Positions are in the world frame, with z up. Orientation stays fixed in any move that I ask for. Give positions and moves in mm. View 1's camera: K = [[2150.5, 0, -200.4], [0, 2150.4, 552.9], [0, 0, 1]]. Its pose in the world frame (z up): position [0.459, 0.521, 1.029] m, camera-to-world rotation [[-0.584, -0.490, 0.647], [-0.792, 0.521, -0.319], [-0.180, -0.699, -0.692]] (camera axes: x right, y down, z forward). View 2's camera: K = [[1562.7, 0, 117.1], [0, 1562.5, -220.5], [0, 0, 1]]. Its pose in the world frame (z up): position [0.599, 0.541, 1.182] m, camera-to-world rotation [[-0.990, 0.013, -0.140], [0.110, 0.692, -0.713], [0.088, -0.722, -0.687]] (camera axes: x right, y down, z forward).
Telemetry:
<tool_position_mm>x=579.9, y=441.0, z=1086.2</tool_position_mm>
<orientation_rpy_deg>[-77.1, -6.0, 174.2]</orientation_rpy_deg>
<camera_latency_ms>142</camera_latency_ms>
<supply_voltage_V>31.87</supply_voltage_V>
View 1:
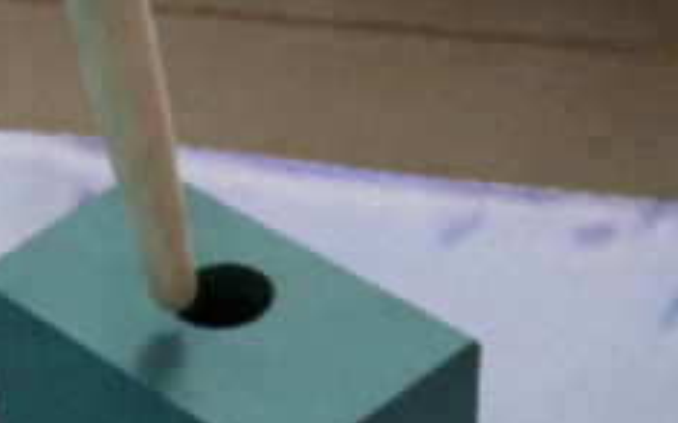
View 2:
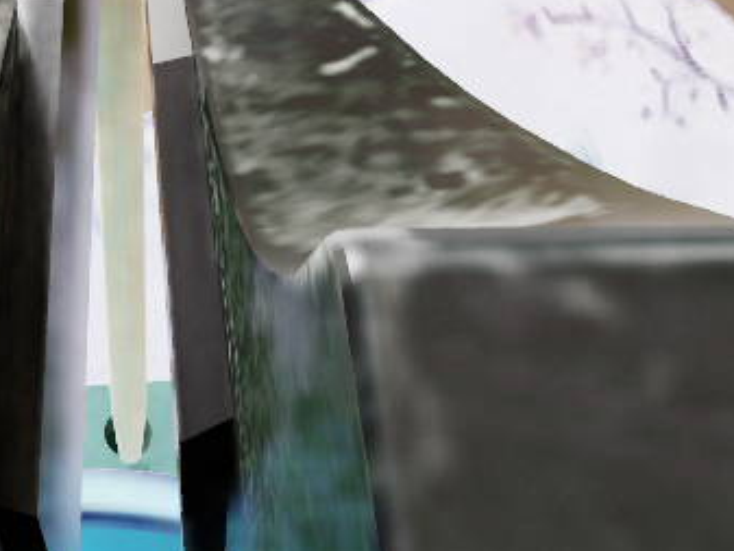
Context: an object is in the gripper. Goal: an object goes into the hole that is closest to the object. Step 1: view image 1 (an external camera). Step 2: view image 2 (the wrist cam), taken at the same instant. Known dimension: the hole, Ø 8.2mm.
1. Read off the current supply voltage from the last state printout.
31.87 V
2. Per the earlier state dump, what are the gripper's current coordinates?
x=579.9, y=441.0, z=1086.2
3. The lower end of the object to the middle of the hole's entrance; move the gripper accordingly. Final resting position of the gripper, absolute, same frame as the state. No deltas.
x=579.6, y=436.5, z=1084.1
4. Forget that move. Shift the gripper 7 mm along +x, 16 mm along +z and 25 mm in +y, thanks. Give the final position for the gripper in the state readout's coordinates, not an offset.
x=586.9, y=466.0, z=1102.2
